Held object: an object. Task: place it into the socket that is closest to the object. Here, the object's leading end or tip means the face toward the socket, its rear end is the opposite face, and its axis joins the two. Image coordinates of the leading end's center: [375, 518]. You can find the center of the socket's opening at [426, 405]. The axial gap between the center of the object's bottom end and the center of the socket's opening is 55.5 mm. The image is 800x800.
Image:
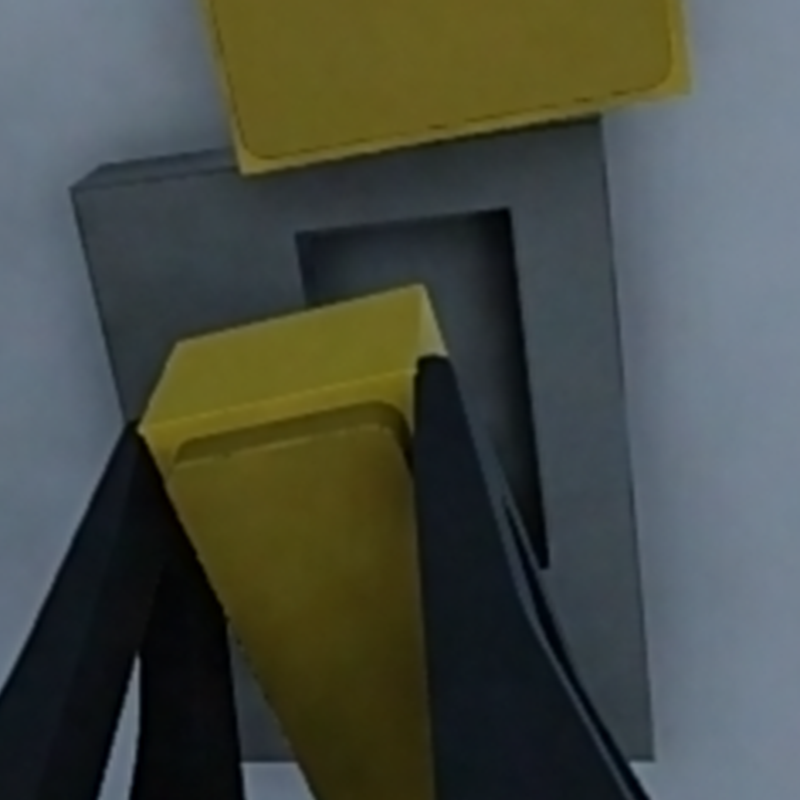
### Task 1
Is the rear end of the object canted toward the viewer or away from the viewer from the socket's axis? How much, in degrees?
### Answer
away, 8 degrees
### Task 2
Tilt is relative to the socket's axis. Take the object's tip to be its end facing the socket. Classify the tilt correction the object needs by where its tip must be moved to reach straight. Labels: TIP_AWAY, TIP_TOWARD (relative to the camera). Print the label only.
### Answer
TIP_AWAY
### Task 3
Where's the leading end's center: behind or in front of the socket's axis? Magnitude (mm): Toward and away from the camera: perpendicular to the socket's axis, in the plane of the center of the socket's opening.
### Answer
in front, 8.6 mm
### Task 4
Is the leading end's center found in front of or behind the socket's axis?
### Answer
in front
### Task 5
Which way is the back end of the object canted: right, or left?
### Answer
It's canted right.
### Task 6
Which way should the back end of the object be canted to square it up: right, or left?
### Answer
It should be canted left.
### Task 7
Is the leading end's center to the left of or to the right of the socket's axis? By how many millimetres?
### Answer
left, 4.1 mm
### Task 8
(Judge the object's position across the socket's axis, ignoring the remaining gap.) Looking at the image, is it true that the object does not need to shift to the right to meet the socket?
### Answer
No
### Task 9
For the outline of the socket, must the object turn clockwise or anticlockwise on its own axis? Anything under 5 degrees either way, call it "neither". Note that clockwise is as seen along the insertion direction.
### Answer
clockwise
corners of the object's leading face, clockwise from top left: [175, 342], [423, 282], [554, 677], [337, 705]
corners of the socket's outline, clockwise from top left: [293, 232], [510, 206], [550, 568], [353, 577]
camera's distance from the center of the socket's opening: 20.9 cm
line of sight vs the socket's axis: 25 degrees
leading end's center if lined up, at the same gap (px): [395, 580]
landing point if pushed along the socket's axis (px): [411, 357]
